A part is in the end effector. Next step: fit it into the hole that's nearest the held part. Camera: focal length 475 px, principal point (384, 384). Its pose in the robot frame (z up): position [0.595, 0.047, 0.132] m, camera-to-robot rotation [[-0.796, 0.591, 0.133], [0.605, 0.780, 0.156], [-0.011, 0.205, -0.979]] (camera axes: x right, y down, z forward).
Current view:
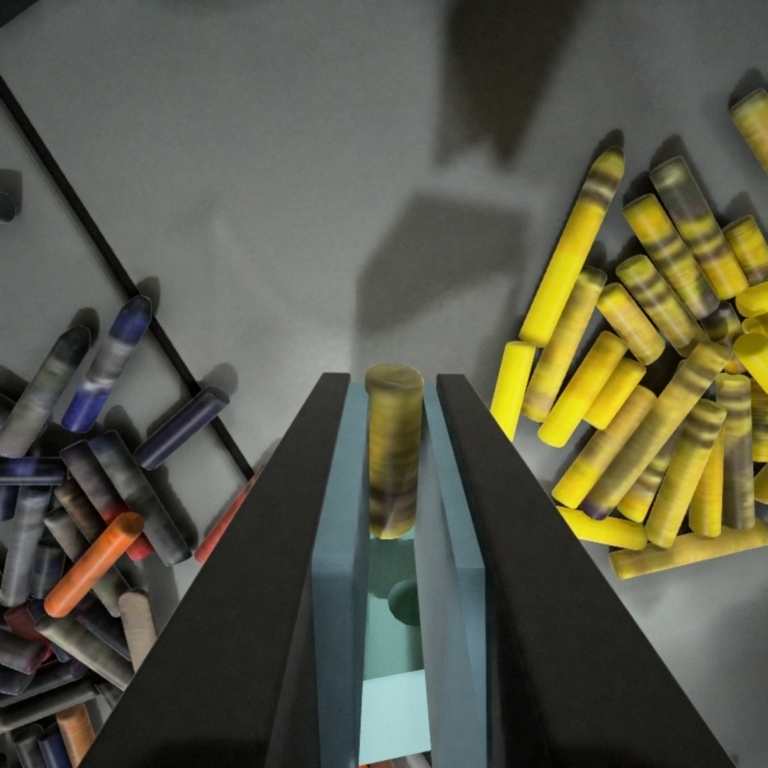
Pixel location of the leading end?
(390, 527)
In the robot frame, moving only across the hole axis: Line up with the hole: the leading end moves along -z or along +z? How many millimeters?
-z, 0.4 mm
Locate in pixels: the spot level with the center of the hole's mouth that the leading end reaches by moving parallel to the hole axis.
(388, 602)
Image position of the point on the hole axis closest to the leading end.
(419, 526)
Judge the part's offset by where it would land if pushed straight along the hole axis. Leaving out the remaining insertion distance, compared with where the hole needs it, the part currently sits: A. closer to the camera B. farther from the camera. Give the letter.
A
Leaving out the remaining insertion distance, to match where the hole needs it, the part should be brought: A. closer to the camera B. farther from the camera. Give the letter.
B
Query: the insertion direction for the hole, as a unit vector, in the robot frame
[0.59, 0.75, -0.31]
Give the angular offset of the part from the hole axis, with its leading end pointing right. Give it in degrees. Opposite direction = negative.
0
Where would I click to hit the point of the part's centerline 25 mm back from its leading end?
(395, 386)
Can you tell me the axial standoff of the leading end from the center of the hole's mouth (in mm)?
19.0 mm
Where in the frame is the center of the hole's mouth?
(414, 601)
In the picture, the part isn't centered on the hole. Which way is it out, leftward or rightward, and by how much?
Leftward, 4.7 mm
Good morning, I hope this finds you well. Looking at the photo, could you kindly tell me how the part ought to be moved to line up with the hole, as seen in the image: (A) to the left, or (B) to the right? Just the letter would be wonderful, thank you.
B
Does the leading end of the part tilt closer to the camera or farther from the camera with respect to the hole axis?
Closer
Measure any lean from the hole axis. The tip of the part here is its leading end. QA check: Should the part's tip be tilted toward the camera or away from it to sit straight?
The tip should be tilted 5° away from the camera.
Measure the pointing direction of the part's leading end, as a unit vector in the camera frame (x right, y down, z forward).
[-0.02, 0.91, 0.42]
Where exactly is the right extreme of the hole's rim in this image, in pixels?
(441, 603)
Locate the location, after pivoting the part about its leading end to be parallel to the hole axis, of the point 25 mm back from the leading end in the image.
(394, 393)
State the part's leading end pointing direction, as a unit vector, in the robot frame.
[0.61, 0.76, -0.22]
